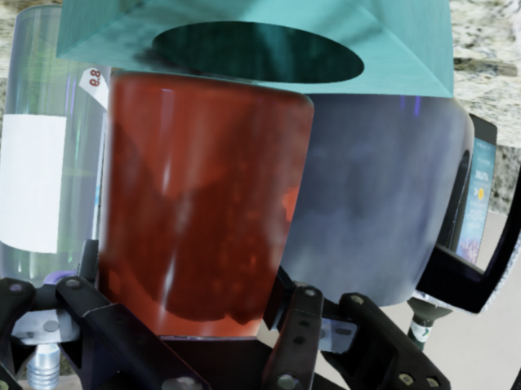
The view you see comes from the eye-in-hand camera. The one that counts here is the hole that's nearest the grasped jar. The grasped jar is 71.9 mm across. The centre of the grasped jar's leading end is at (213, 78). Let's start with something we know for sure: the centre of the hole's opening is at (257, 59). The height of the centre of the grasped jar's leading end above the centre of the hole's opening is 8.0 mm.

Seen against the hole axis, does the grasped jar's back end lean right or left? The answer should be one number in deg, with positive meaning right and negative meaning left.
-2
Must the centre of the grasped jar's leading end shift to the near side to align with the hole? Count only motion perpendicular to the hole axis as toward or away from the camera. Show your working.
Leading end at (213, 78), hole at (257, 59)
Gap along the axis ≈ 8.0 mm
Pushed straight in, it lands at (215, 56)
Its miss has a component of 2.3 px to the far side
Scale that way ≈ 0.72 px/mm
Offset = 2.3 / 0.72 = 3.2 mm
=> yes
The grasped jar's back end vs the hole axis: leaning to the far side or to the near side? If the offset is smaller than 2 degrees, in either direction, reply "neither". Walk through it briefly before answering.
If it were straight, the grasped jar would be seen about 79° from end-on
It's seen about 90° from end-on
Its back end leans 90 - 79 = 11° to the far side, so its leading end points to the near side
=> far side
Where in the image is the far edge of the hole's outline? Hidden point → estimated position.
(251, 79)
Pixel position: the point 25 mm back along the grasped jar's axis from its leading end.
(205, 147)
